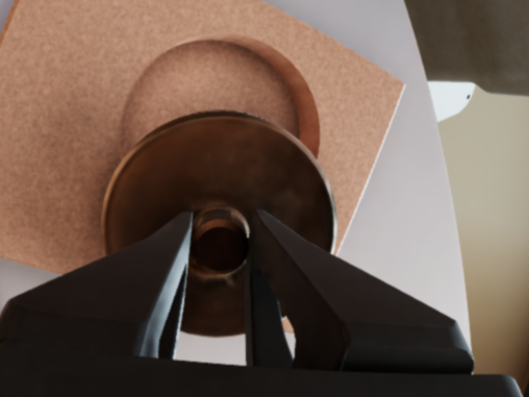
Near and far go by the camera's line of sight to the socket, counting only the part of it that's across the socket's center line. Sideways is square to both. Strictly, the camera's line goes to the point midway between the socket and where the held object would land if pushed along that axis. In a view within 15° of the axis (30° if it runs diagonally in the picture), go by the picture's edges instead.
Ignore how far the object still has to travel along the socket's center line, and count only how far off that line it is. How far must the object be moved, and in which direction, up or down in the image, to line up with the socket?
24 mm up
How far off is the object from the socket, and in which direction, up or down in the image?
24 mm down
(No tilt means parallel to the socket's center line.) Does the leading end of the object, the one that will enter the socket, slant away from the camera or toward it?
away
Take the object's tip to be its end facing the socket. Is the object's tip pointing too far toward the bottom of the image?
No
